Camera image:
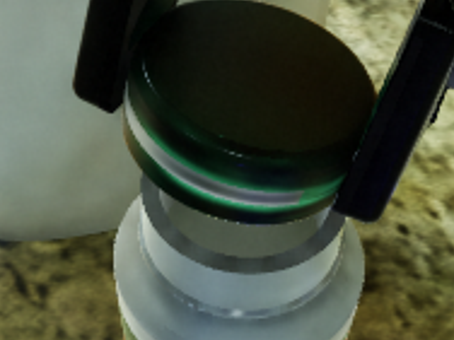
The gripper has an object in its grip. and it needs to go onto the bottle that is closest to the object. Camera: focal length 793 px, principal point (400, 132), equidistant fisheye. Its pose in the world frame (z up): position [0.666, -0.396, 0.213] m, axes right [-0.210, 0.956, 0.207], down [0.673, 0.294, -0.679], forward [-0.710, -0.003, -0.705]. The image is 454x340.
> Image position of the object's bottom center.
(240, 132)

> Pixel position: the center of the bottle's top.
(245, 184)

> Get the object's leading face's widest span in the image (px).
239 px

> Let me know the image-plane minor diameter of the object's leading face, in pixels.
162 px

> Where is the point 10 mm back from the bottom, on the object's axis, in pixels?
(254, 87)

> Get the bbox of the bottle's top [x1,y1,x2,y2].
[140, 109, 350, 273]

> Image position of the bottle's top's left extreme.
(140, 174)

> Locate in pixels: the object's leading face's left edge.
(122, 106)

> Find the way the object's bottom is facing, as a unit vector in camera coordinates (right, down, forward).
[-0.36, 0.71, 0.61]

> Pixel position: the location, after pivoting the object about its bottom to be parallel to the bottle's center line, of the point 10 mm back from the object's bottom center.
(244, 88)

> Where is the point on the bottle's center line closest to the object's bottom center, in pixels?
(251, 133)

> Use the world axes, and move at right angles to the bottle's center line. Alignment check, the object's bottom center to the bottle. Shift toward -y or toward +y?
+y

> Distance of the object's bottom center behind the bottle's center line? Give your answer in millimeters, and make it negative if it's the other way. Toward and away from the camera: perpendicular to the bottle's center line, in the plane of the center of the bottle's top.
-0.1

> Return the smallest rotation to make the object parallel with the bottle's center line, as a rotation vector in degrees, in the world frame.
[8, 7, 0]

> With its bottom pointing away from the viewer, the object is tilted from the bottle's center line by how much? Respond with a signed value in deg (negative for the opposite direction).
-4

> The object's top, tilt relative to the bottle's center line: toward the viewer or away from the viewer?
away

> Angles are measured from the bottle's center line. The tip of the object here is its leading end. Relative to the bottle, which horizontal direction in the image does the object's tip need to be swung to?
Right

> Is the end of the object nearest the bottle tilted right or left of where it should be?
left

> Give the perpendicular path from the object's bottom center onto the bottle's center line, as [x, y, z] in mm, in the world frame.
[-0.6, 1.7, 0.0]
